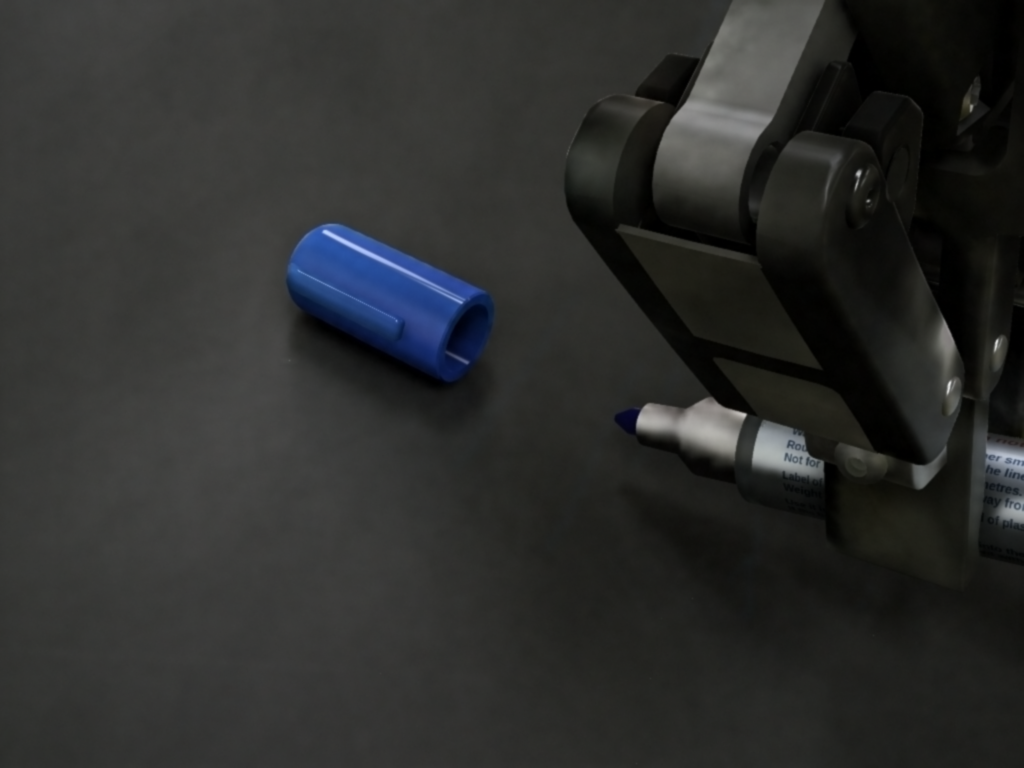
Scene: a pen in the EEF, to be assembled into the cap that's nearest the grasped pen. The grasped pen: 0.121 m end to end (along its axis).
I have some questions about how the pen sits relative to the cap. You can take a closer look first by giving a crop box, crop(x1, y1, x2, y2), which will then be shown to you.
crop(380, 250, 780, 650)
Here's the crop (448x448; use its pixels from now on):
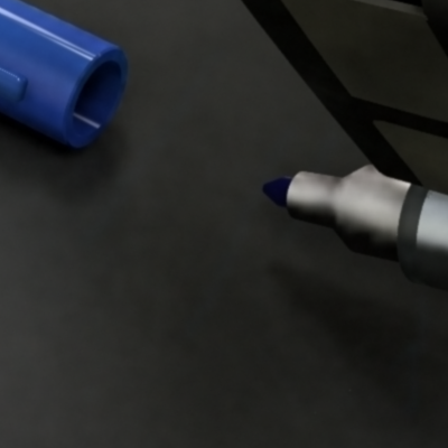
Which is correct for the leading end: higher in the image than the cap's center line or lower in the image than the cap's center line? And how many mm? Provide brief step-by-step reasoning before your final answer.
Leading end at [263, 187], cap at [97, 98]
Gap along the axis ≈ 31.9 mm
Pushed straight in, it lands at [91, 103]
Its miss has a component of 6.9 px toward the bottom of the picture
Scale that way ≈ 6.34 px/mm
Offset = 6.9 / 6.34 = 1.1 mm
So: Lower, 1.1 mm
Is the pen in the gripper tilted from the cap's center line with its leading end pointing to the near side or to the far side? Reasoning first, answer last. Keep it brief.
If it were straight, the pen would be seen about 71° from end-on
It's seen about 59° from end-on
Its tail end leans 71 - 59 = 12° to the near side, so its leading end points to the far side
So: Far side
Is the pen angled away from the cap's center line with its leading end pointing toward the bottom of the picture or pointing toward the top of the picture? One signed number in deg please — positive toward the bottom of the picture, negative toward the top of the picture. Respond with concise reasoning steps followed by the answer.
Leading end at [263, 187]
30 mm back along its center line: [443, 224]
If it were straight, that would be at [441, 274]
The difference has a component of 45.2 px toward the top of the picture
At about 7.02 px/mm, that's 45.2 / 7.02 = 6.4 mm
Its tail end leans asin(6.4 / 30) = 12° that way, so its leading end points toward the bottom of the picture
So: 12
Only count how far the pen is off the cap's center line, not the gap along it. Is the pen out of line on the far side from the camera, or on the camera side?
On the camera side, 1.2 mm.
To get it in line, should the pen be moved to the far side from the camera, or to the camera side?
To the far side from the camera, 1.2 mm.
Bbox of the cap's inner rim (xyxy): [73, 60, 120, 136]
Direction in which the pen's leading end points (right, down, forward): [-0.81, -0.16, 0.57]
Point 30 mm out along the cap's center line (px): [258, 177]
